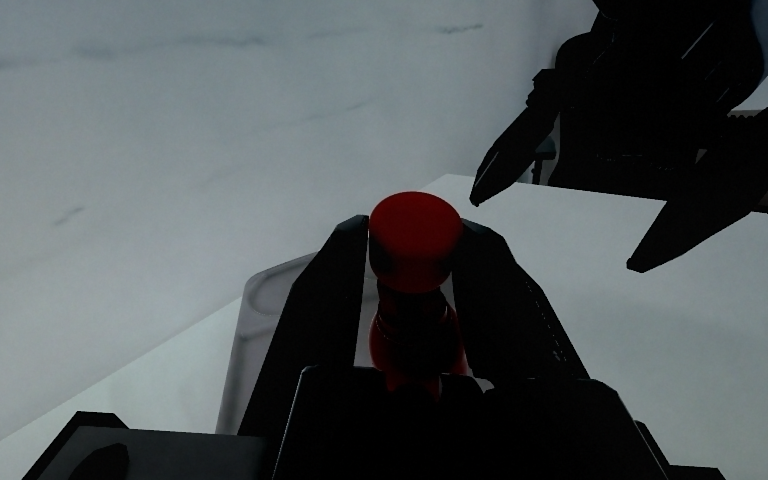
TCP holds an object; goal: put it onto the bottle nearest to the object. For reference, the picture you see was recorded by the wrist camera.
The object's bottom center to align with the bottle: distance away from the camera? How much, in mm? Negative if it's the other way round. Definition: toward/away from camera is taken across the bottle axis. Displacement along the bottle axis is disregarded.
0.2

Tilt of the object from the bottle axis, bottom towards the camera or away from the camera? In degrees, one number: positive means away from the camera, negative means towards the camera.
19

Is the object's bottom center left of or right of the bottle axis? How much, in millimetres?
Right, 1.8 mm

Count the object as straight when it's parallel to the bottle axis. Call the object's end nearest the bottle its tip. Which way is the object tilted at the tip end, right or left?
Left

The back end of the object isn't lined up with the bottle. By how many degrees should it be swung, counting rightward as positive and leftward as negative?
-10°
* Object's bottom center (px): [410, 257]
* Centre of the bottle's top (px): [408, 274]
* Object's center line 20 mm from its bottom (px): [416, 219]
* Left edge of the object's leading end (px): [369, 258]
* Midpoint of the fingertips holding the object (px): [411, 221]
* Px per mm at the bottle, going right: 2.6
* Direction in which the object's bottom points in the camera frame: [-0.03, 0.65, 0.76]
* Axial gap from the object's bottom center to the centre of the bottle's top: 7.7 mm
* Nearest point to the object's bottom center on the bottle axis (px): [405, 257]
